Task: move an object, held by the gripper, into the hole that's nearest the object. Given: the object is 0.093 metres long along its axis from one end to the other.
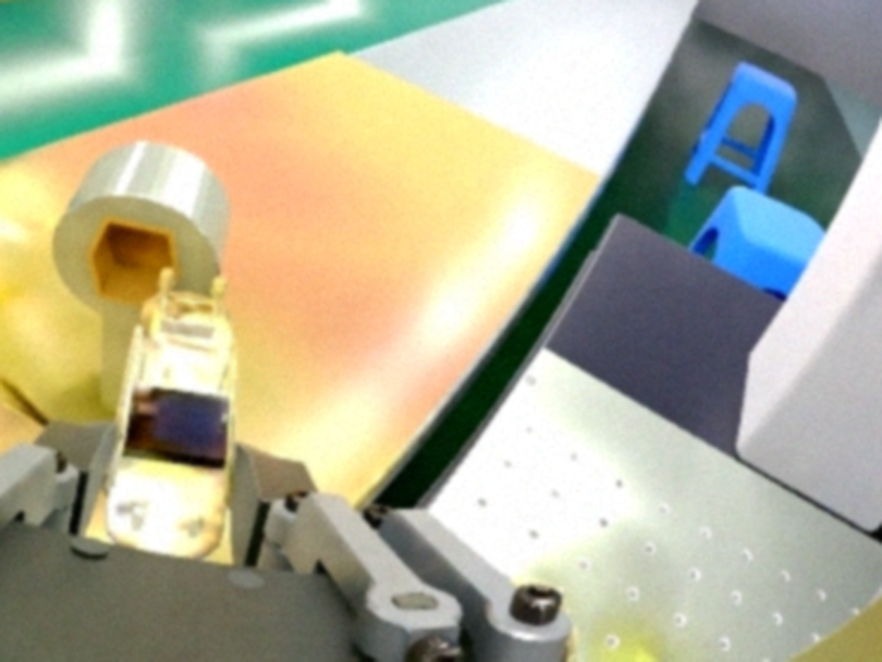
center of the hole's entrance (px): [133, 265]
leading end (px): [189, 294]
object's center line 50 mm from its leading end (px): [176, 418]
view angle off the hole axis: 41°
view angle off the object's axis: 43°
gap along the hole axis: 18 mm
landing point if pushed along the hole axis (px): [197, 260]
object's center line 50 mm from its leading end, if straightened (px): [157, 413]
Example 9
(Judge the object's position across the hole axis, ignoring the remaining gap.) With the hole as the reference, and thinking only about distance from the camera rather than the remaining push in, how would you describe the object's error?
Closer to the camera than the target
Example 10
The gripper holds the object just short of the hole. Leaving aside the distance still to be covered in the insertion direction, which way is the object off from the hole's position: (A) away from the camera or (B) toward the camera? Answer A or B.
B
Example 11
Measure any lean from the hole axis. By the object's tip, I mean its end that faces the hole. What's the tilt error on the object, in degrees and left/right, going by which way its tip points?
6° left
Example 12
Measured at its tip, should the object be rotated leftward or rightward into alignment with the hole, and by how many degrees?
Rightward, 6°
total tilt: 6°
